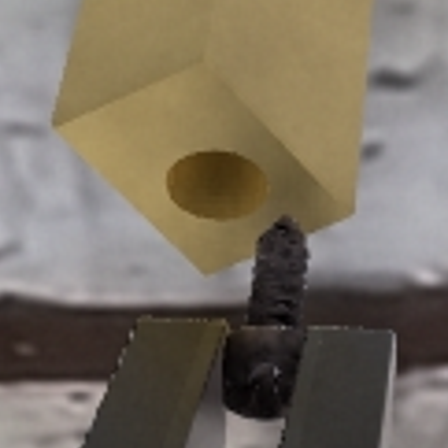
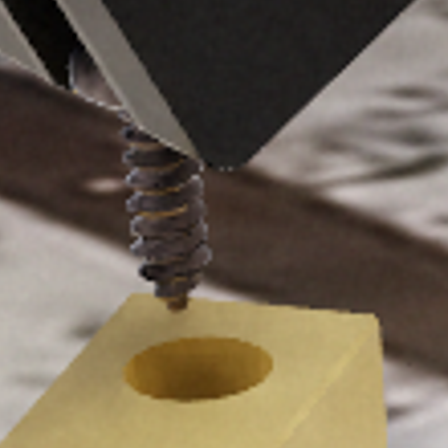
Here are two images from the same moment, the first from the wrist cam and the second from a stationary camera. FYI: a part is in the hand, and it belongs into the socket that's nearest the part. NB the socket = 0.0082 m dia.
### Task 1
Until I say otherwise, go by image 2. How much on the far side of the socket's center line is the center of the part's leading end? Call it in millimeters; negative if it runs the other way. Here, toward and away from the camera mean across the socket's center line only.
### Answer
6.0
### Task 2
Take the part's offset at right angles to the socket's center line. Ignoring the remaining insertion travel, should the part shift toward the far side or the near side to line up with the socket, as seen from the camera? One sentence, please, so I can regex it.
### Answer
It should shift toward the near side.
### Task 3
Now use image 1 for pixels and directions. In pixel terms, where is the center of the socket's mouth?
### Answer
[217, 185]
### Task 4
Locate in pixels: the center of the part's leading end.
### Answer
[285, 219]
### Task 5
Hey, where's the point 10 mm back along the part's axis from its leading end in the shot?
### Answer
[272, 320]
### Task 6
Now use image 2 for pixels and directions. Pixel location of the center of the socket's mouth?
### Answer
[198, 368]
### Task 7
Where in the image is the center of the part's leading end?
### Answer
[177, 307]
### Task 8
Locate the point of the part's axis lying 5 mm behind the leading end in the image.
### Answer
[170, 226]
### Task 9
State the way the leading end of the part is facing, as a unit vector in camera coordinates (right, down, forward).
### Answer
[0.04, 0.89, 0.45]
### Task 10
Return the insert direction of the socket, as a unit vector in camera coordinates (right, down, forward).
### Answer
[0.04, 0.90, 0.44]
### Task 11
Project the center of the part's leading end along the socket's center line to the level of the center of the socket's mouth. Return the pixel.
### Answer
[179, 323]
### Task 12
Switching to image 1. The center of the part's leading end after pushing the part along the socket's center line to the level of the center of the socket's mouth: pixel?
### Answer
[286, 210]
